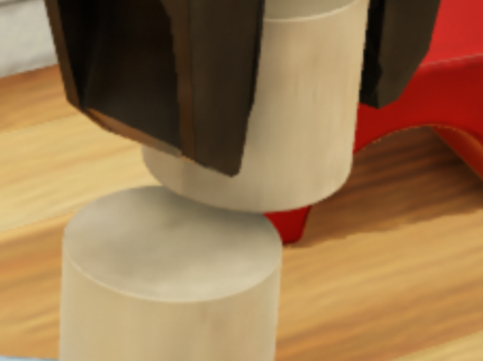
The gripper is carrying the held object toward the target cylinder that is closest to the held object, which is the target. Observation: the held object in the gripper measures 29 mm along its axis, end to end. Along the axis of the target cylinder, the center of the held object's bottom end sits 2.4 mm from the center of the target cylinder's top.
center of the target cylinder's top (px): [173, 238]
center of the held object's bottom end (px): [246, 158]
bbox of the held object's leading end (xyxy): [141, 106, 350, 214]
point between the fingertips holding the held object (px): [258, 110]
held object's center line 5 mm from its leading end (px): [248, 126]
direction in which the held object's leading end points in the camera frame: [-0.09, 0.85, 0.52]
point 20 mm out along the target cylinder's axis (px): [180, 105]
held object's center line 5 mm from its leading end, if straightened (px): [248, 126]
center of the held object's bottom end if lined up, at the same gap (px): [174, 223]
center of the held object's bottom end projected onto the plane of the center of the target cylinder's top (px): [245, 173]
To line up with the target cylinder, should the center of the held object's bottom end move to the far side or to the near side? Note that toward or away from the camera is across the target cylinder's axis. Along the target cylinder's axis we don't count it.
near side
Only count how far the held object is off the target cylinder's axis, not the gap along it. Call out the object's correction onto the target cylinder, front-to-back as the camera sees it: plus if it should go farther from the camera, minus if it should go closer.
-18 mm
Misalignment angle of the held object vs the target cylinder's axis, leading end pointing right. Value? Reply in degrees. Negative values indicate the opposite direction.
-1
